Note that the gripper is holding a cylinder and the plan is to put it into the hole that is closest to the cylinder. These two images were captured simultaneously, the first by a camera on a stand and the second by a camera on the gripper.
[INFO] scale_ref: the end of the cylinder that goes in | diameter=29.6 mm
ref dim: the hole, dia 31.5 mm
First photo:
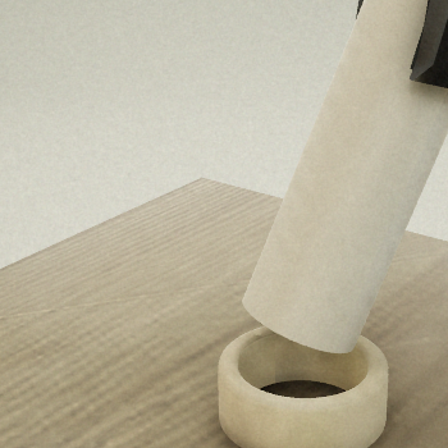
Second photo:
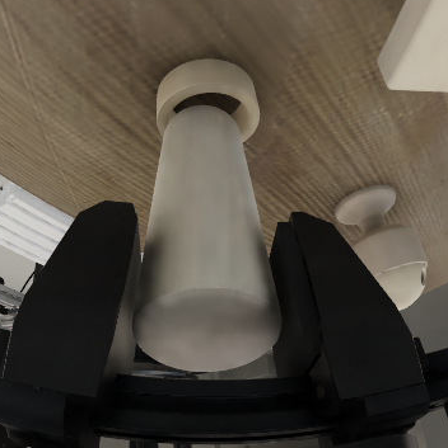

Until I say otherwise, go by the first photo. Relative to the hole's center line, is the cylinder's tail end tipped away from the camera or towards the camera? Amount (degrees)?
10° away
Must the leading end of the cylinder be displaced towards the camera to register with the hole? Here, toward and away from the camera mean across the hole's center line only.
Yes
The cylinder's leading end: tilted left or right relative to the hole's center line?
Left
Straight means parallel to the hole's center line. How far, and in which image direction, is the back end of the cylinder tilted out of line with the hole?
22° to the right
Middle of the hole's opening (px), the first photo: (303, 360)
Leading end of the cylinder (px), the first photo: (298, 323)
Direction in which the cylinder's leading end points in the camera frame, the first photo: [-0.38, 0.90, 0.23]
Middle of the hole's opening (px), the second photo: (208, 123)
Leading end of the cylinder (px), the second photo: (202, 140)
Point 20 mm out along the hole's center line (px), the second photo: (213, 162)
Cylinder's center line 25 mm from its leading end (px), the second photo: (204, 172)
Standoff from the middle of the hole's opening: 9 mm
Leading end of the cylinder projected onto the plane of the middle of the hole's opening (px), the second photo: (200, 124)
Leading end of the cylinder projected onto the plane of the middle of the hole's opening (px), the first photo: (297, 354)
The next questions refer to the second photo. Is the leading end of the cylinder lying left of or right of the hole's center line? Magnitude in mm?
3 mm left
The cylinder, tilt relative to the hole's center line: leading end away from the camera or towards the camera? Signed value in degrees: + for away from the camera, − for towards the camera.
24
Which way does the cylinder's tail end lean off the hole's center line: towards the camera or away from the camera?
Towards
